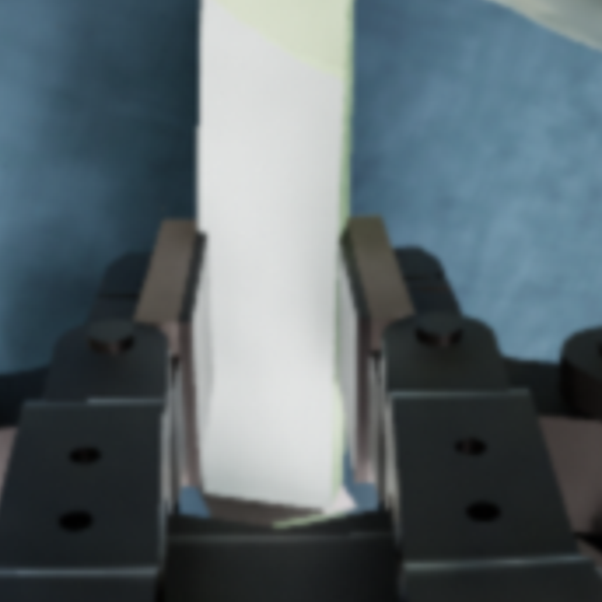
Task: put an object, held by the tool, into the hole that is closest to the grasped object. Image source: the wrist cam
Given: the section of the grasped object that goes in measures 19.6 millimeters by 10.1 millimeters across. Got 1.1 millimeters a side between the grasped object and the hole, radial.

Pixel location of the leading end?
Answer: (274,488)
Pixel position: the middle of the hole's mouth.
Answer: (275,496)
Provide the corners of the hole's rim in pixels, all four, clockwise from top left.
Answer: (195,484), (329,462), (357,507), (216,533)
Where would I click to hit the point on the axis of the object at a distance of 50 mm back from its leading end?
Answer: (278,168)
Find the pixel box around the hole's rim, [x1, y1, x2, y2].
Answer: [195, 462, 357, 533]
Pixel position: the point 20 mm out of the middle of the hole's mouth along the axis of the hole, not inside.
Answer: (278,389)
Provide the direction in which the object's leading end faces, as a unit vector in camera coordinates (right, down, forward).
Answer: [-0.01, 0.99, 0.12]
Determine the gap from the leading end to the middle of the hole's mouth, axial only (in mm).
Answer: 3.5 mm
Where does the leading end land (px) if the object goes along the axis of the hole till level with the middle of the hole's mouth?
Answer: (273,505)
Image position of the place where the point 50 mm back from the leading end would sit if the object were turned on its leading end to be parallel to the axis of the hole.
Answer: (281,182)
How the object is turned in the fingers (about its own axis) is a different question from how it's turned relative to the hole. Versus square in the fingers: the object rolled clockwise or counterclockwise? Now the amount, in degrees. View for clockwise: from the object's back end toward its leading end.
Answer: clockwise, 15 degrees
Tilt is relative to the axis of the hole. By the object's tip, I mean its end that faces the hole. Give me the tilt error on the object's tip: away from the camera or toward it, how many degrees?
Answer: Toward the camera, 7°
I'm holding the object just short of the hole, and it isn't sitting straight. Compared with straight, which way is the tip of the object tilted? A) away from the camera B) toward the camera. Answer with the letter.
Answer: B
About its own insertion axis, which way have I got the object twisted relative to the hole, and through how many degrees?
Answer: Clockwise, through 32 degrees.
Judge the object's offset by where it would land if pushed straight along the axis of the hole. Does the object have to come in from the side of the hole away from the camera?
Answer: No
